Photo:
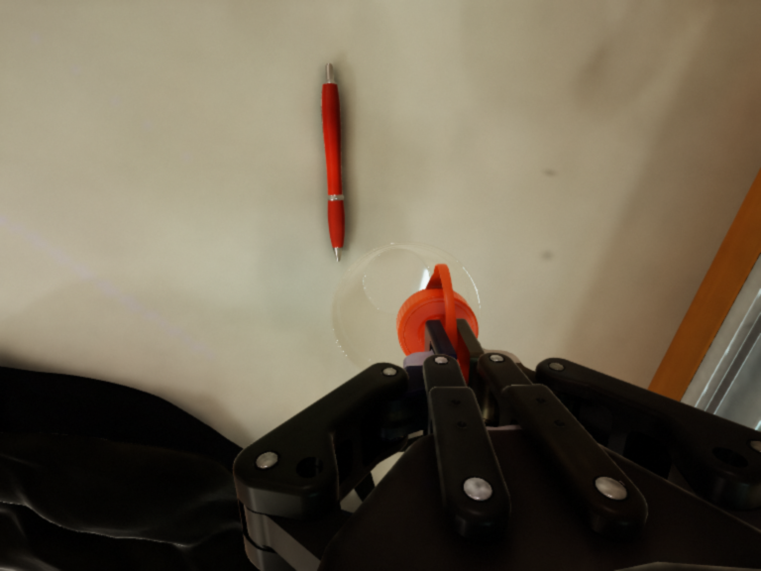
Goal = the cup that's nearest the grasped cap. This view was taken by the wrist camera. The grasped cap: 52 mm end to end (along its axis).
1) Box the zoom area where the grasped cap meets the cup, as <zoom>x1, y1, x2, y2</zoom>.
<zoom>250, 180, 570, 500</zoom>
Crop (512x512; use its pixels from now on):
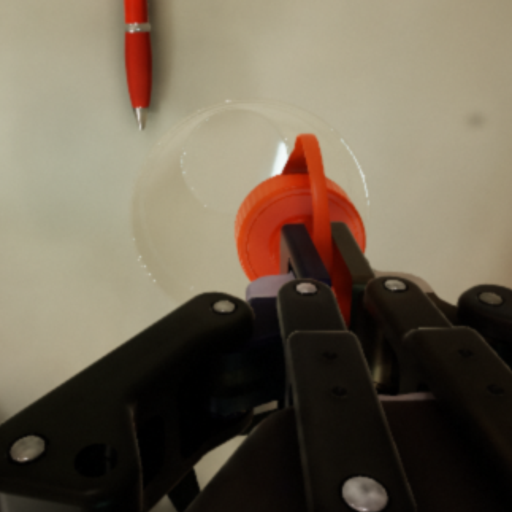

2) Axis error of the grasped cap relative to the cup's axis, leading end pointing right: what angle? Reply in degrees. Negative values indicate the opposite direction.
1
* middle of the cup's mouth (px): (249, 218)
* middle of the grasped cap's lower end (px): (295, 227)

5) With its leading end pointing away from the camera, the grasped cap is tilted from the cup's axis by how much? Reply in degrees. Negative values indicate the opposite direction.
0
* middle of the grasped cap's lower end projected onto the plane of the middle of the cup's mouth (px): (285, 202)
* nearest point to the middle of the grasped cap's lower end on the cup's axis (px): (256, 245)
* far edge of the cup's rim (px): (283, 317)

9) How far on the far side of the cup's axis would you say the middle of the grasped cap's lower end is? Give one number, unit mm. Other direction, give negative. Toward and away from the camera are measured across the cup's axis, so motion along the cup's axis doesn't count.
-2

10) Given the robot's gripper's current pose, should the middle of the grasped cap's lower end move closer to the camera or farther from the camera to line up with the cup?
farther
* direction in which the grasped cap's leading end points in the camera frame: [-0.01, -0.29, 0.96]
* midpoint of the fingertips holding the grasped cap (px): (310, 253)
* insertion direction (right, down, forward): [-0.02, -0.28, 0.96]
